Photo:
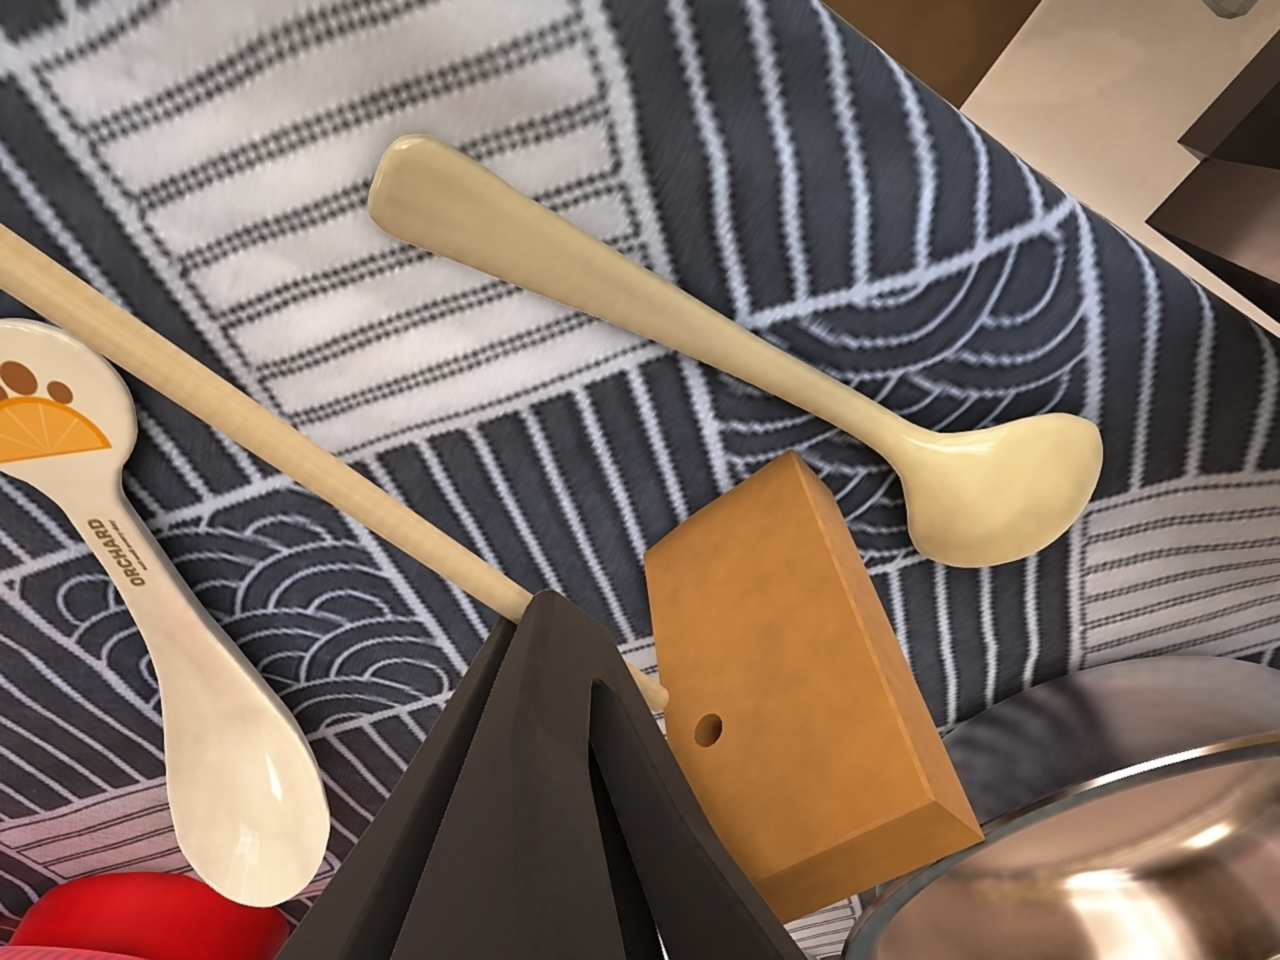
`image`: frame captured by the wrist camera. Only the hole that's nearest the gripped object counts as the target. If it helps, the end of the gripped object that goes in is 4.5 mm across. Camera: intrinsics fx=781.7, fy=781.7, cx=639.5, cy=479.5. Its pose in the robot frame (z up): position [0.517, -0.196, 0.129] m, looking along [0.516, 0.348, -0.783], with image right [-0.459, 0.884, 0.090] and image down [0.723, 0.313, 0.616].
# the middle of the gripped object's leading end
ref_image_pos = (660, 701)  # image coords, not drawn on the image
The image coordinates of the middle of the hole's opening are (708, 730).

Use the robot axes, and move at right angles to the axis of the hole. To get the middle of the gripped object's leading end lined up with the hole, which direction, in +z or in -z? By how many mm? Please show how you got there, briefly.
Move down in the image ≈ -0.4 mm, along [0.73, -0.30, 0.62]
Move away from the camera ≈ -1.9 mm, along [0.57, -0.24, -0.78]
z: -0.4 × 0.62 + -1.9 × -0.78 = 1.2 mm
Answer: +z, 1.2 mm

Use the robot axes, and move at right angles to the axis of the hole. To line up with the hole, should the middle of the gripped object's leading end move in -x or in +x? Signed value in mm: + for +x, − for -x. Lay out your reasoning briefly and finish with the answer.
Move down in the image ≈ -0.4 mm, along [0.73, -0.30, 0.62]
Move away from the camera ≈ -1.9 mm, along [0.57, -0.24, -0.78]
x: -0.4 × 0.73 + -1.9 × 0.57 = -1.4 mm
Answer: -1.4

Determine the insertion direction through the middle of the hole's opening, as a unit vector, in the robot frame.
[0.38, 0.93, 0.00]

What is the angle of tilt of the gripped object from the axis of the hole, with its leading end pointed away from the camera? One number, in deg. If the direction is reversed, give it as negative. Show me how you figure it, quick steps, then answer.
Leading end at (660, 701)
50 mm back along its center line: (432, 547)
If it were straight, that would be at (419, 542)
The difference has a component of 11.8 px towards the camera
At about 2.93 px/mm, that's 11.8 / 2.93 = 4.0 mm
Its rear end leans asin(4.0 / 50) = 5° that way, so its leading end points away from the camera
Answer: 5

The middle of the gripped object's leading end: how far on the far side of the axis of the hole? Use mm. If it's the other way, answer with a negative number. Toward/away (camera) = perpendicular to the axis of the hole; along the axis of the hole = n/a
1.9

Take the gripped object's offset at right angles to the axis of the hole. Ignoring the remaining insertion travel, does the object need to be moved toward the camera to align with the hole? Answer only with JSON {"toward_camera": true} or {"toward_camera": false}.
{"toward_camera": true}
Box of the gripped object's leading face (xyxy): [649, 688, 670, 713]
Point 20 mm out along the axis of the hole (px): (631, 679)
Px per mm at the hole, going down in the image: 6.0
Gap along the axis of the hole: 11.0 mm
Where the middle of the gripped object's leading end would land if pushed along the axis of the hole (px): (700, 727)
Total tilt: 5 deg
